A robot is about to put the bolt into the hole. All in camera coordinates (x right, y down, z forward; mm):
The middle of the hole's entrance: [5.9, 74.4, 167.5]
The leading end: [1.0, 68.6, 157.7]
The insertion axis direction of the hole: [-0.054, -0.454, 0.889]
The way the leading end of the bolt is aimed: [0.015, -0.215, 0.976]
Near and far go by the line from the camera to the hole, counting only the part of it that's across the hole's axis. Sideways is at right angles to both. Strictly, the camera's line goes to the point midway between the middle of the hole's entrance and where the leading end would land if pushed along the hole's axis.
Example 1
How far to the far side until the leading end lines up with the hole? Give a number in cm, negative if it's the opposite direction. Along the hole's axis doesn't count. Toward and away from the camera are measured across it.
1.00
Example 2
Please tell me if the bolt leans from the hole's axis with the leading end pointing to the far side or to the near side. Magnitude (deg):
far side, 15 deg
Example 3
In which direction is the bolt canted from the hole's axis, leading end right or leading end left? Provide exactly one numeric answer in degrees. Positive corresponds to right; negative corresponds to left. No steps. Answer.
3
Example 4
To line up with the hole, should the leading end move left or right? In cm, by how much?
right, 0.45 cm
